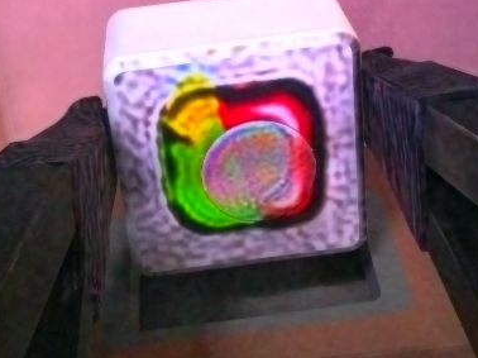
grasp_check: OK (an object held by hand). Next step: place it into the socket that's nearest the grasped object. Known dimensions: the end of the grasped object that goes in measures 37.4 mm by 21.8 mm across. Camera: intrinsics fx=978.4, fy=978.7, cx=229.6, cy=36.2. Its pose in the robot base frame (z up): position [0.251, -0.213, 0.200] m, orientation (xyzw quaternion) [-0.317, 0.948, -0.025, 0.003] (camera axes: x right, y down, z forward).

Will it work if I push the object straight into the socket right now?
Not yet. Swing the object's back end 10° toward the viewer, pivoting on its leading end. Move the object 3.5 mm toward the viewer. Then guide it straight in.
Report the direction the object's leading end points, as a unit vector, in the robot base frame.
[-0.62, 0.67, -0.41]
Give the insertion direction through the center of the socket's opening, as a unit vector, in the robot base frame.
[-0.58, 0.60, -0.55]
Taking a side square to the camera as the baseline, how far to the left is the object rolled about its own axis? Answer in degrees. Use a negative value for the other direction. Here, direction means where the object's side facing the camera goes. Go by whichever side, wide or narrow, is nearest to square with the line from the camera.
-3
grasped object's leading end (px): (246, 232)
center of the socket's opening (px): (249, 261)
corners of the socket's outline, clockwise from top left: (131, 227), (355, 199), (383, 301), (129, 332)
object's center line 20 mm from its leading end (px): (236, 124)
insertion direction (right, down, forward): [0.09, 0.85, 0.51]
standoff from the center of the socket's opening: 3.4 mm
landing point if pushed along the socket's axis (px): (248, 247)
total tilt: 10°
